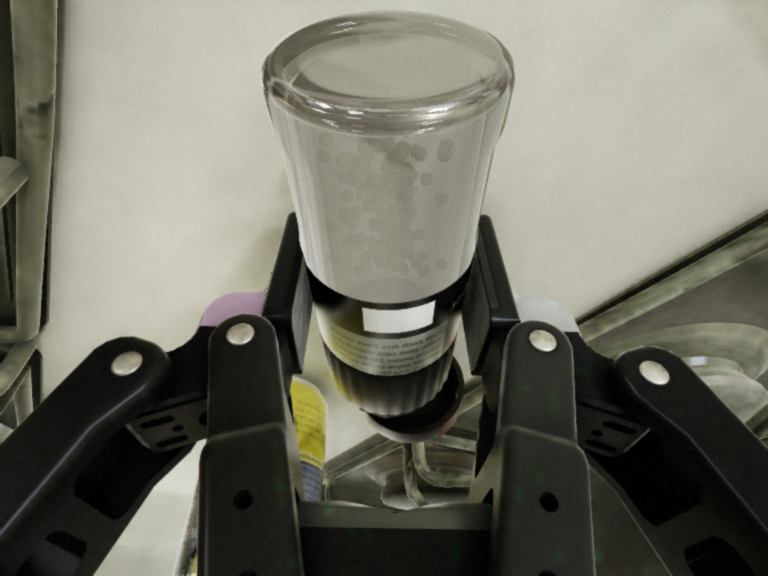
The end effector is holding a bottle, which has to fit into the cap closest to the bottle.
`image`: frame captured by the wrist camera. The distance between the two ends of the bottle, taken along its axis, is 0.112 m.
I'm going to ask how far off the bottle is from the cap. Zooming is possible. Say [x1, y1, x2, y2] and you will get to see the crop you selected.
[230, 30, 680, 480]
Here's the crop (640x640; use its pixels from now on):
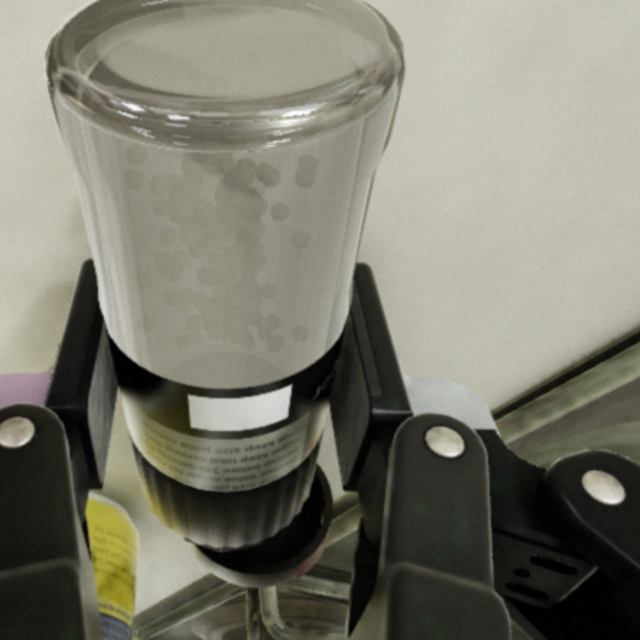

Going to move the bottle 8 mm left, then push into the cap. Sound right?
Not yet. That move goes the wrong way. Shift the bottle 8 mm right. Then slide it straight in.

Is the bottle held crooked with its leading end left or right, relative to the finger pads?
right

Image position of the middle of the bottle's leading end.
(225, 486)

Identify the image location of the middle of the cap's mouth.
(256, 498)

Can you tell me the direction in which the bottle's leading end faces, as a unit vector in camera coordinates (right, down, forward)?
[0.01, 0.64, 0.77]

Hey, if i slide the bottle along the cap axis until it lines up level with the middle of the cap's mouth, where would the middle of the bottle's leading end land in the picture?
(226, 500)

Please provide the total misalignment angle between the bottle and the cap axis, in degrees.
1
